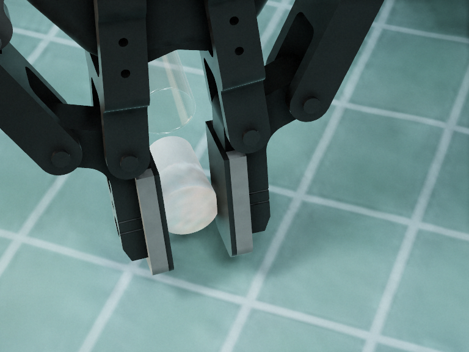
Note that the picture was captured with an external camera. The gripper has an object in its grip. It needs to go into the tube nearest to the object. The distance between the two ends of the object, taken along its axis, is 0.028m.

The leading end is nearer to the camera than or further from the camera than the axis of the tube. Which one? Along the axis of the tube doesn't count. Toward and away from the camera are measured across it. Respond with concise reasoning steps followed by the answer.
Leading end at [168, 154], tube at [166, 111]
Gap along the axis ≈ 9.1 mm
Pushed straight in, it lands at [162, 135]
Its miss has a component of 22.1 px further from the camera
Scale that way ≈ 2.25 px/mm
Offset = 22.1 / 2.25 = 9.8 mm
Final answer: Further
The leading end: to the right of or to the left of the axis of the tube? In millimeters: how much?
3.6 mm left
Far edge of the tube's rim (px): [172, 131]
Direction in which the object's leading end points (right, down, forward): [-0.26, -0.63, 0.73]
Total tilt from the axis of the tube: 4°
